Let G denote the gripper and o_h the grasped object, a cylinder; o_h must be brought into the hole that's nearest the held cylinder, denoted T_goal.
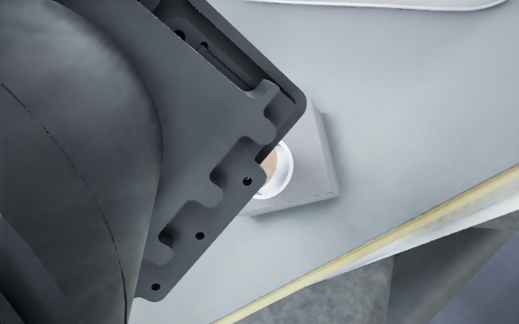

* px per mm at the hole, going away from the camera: 1.1
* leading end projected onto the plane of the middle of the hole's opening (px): (264, 167)
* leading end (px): (249, 161)
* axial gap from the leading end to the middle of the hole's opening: 28.9 mm
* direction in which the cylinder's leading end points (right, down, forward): [0.41, 0.19, 0.89]

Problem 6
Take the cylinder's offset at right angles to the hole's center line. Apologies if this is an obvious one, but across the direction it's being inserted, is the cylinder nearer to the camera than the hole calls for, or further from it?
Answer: nearer
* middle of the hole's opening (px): (262, 166)
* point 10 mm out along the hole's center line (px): (257, 164)
